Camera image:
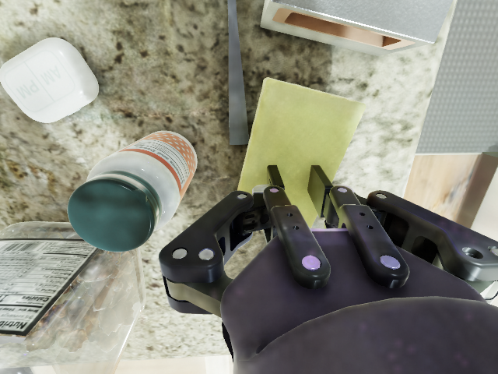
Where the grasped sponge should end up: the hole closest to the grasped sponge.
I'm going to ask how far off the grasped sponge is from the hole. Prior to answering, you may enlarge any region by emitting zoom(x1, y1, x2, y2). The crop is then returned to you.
zoom(150, 0, 450, 300)
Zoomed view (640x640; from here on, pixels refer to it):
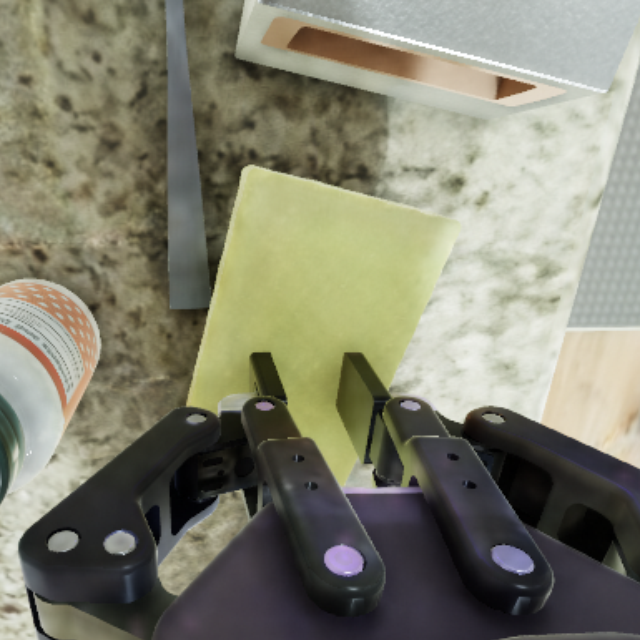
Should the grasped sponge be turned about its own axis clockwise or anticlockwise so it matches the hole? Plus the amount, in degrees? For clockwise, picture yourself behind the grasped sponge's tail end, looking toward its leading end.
Clockwise, 1 deg
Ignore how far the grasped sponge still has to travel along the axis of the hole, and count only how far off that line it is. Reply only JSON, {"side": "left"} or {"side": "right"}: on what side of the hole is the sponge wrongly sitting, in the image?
{"side": "left"}
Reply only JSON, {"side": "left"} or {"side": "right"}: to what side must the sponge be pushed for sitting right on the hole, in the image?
{"side": "right"}
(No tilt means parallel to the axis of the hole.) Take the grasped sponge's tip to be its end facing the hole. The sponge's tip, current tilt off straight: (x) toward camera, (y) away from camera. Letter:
x
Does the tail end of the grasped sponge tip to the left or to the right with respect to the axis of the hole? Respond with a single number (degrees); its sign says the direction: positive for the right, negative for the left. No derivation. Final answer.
-4
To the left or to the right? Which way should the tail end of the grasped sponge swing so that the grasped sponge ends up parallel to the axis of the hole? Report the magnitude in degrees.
Right, 4 deg
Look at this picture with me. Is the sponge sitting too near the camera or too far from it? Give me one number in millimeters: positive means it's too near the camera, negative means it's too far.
+4.8 mm
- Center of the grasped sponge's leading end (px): [352, 191]
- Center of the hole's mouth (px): [408, 66]
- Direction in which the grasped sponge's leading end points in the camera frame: [0.23, -0.86, -0.46]
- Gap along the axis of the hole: 0.0355 m
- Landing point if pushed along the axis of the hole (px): [389, 58]
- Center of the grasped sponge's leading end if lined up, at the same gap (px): [370, 195]
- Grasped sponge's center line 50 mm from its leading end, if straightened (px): [309, 344]
